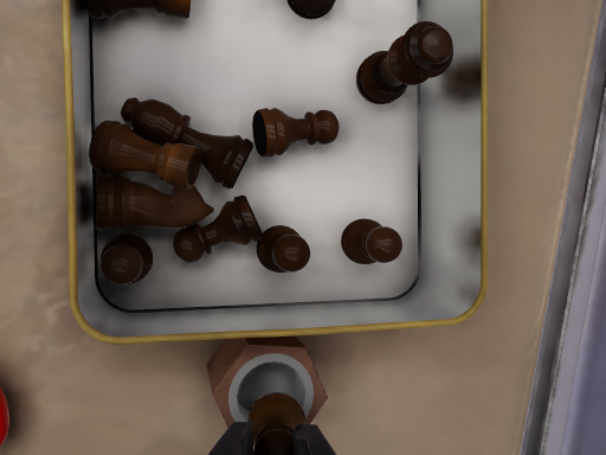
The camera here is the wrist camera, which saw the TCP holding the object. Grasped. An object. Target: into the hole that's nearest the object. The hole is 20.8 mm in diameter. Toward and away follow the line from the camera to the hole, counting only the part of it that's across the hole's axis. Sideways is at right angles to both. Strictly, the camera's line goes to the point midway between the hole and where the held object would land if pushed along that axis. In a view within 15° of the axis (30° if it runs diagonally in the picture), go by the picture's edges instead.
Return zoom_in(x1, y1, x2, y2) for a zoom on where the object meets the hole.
zoom_in(210, 315, 350, 455)
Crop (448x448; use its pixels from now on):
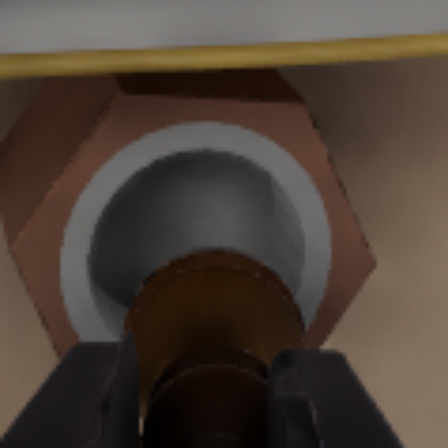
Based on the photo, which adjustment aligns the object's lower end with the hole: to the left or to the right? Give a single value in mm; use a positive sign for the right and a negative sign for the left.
1.6
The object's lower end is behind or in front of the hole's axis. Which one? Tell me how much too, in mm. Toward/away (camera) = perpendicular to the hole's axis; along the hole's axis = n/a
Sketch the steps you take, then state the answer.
Leading end at x=213, y=329, hole at x=197, y=259
Gap along the axis ≈ 9.2 mm
Pushed straight in, it lands at x=197, y=295
Its miss has a component of 30.7 px away from the viewer
Scale that way ≈ 10.23 px/mm
Offset = 30.7 / 10.23 = 3.0 mm
Final answer: 3.0 mm behind
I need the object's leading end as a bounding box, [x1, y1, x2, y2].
[125, 242, 301, 416]
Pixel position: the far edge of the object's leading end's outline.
x=251, y=407
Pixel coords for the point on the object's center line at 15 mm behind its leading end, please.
x=215, y=398
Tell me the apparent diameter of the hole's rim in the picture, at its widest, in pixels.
226
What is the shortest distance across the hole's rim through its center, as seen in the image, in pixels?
210
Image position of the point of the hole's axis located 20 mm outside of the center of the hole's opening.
x=236, y=335
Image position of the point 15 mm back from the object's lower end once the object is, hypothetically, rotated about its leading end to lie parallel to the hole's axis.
x=245, y=394
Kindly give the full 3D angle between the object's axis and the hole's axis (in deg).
9
